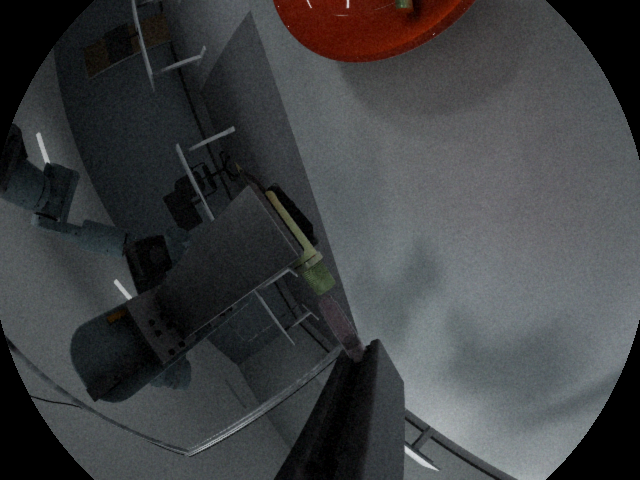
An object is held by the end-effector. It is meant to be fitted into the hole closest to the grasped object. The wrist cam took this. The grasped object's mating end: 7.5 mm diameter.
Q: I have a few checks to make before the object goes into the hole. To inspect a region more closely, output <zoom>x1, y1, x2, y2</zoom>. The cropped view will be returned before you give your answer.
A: <zoom>270, 260, 370, 360</zoom>
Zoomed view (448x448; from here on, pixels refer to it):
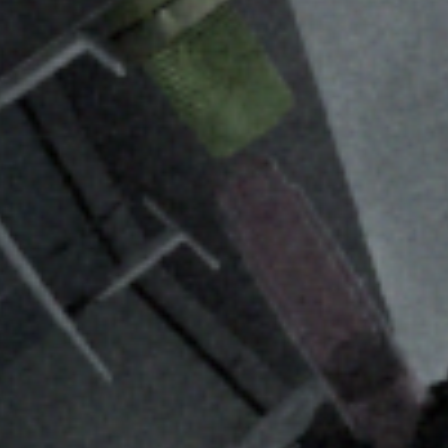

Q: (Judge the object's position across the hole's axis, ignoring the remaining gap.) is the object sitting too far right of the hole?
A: no

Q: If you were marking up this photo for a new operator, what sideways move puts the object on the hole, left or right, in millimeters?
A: Right, 3.1 mm

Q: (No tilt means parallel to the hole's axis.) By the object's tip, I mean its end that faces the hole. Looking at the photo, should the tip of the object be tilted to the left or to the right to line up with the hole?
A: To the left.

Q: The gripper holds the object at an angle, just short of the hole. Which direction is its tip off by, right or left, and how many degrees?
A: Right, 5 degrees

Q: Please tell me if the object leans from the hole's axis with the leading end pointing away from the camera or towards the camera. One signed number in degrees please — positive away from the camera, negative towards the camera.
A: -3

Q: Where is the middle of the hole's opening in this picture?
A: (254,127)

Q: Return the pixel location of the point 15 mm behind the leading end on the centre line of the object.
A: (328,313)

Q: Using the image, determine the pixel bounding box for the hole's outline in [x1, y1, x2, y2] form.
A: [218, 101, 290, 154]

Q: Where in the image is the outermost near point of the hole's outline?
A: (260,134)

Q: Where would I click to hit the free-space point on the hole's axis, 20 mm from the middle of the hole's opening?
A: (387,307)

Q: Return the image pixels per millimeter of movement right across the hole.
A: 12.2

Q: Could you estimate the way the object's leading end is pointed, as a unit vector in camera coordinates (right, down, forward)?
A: [-0.50, -0.86, -0.05]

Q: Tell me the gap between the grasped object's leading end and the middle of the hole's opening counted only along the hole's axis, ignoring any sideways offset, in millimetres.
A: 2.6

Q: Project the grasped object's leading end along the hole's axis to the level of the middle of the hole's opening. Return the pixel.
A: (223,149)

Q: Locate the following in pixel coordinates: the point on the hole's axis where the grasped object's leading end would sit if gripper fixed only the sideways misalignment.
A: (272,152)

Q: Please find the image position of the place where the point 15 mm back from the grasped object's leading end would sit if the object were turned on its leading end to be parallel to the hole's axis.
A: (342,307)
